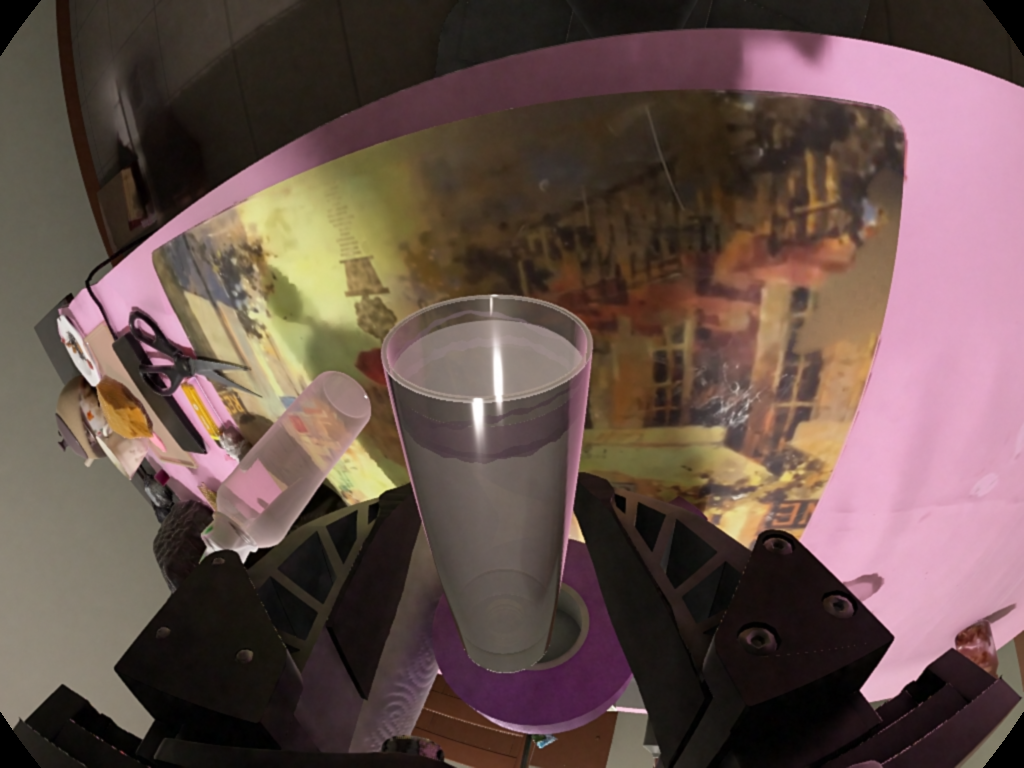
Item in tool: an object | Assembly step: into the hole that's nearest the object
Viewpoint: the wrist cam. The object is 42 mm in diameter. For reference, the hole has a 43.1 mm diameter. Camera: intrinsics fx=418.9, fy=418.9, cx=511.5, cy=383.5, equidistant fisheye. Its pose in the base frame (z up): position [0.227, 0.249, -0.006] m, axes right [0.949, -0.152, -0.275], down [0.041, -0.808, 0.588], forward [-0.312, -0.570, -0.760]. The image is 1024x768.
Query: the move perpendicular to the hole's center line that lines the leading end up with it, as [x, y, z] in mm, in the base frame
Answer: [11.4, 0.0, -9.9]

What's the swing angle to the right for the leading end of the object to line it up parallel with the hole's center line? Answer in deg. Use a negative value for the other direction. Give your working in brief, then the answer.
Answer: Leading end at [505, 631]
50 mm back along its center line: [502, 583]
If it were straight, that would be at [483, 583]
The difference has a component of 18.0 px to the right
At about 2.74 px/mm, that's 18.0 / 2.74 = 6.6 mm
Its tail end leans asin(6.6 / 50) = 8° that way, so its leading end points to the left
=> 8

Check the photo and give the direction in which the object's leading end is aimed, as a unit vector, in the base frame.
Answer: [-0.13, -0.99, 0.04]

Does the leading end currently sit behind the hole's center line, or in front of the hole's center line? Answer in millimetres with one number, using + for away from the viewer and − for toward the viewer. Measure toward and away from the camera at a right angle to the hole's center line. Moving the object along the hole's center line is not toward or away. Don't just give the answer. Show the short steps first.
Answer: Leading end at [505, 631], hole at [536, 622]
Gap along the axis ≈ 6.3 mm
Pushed straight in, it lands at [507, 635]
Its miss has a component of 3.2 px toward the viewer
Scale that way ≈ 1.86 px/mm
Offset = 3.2 / 1.86 = 1.7 mm
=> -1.7

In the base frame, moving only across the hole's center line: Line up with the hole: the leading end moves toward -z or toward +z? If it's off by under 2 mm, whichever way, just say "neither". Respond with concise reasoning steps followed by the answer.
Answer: Move to the right ≈ 15.0 mm, along [0.83, 0.00, -0.56]
Move away from the viewer ≈ 1.7 mm, along [-0.56, 0.00, -0.83]
z: 15.0 × -0.56 + 1.7 × -0.83 = -9.8 mm
=> -z

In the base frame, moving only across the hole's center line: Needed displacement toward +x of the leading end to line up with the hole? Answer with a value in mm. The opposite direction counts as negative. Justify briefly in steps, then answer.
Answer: Move to the right ≈ 15.0 mm, along [0.83, 0.00, -0.56]
Move away from the viewer ≈ 1.7 mm, along [-0.56, 0.00, -0.83]
x: 15.0 × 0.83 + 1.7 × -0.56 = 11.5 mm
=> 11.5
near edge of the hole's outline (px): [552, 660]
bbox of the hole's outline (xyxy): [491, 583, 582, 663]
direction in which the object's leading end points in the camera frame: [0.01, 0.82, 0.58]
